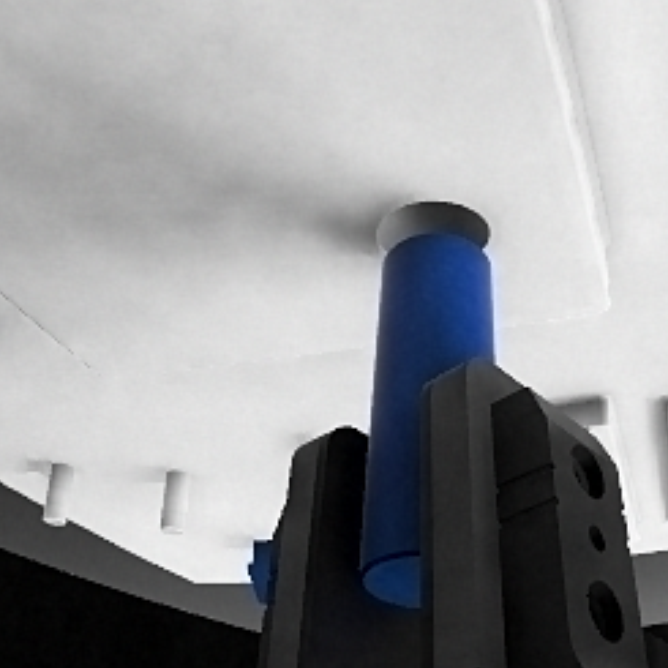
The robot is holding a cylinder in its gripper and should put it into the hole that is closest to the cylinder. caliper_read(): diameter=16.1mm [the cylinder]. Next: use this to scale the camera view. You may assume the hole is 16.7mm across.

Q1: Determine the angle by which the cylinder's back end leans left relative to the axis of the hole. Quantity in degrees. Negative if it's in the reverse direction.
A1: 1.3
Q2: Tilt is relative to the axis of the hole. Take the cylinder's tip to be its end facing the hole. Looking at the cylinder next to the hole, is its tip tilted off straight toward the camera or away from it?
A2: Its tip is tilted off away from the camera.
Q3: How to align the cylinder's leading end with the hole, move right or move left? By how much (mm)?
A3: Left, 0.5 mm
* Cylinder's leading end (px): (436, 270)
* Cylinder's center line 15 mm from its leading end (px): (435, 350)
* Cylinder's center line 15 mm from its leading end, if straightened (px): (437, 361)
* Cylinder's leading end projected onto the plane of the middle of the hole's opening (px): (436, 235)
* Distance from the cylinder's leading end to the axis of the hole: 0.5 mm
